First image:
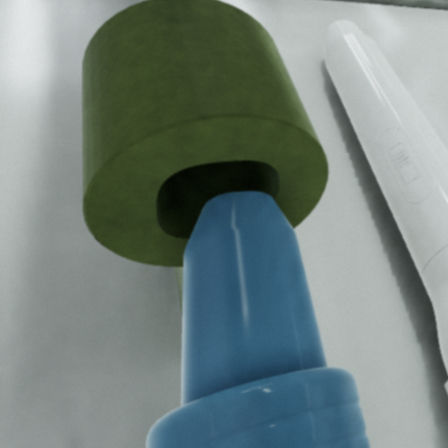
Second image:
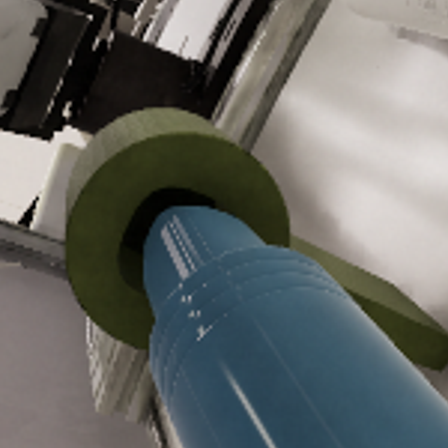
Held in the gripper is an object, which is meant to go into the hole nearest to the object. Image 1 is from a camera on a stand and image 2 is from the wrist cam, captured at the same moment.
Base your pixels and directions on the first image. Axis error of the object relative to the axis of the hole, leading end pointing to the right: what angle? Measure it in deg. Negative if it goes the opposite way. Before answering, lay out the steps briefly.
Leading end at (237, 211)
30 mm back along its center line: (253, 364)
If it were straight, that would be at (274, 350)
The difference has a component of 23.5 px to the left
At about 6.4 px/mm, that's 23.5 / 6.4 = 3.7 mm
Its rear end leans asin(3.7 / 30) = 7° that way, so its leading end points to the right
Final answer: 7
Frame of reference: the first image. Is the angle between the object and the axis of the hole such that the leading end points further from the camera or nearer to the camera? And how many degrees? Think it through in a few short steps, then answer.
If it were straight, the object would be seen about 53° from end-on
It's seen about 62° from end-on
Its rear end leans 62 - 53 = 9° further from the camera, so its leading end points nearer to the camera
Final answer: Nearer, 9°
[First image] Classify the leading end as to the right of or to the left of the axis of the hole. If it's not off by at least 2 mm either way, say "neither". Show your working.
Leading end at (237, 211), hole at (221, 201)
Gap along the axis ≈ 3.3 mm
Pushed straight in, it lands at (234, 199)
Its miss has a component of 13.5 px to the right
Scale that way ≈ 5.14 px/mm
Offset = 13.5 / 5.14 = 2.6 mm
Final answer: Right
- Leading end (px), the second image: (186, 241)
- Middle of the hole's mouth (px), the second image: (180, 248)
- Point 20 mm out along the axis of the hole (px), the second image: (195, 281)
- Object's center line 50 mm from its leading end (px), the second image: (279, 388)
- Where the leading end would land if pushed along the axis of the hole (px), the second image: (184, 236)
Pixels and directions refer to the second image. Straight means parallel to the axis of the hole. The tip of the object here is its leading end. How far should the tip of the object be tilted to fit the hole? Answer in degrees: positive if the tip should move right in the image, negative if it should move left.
+2°
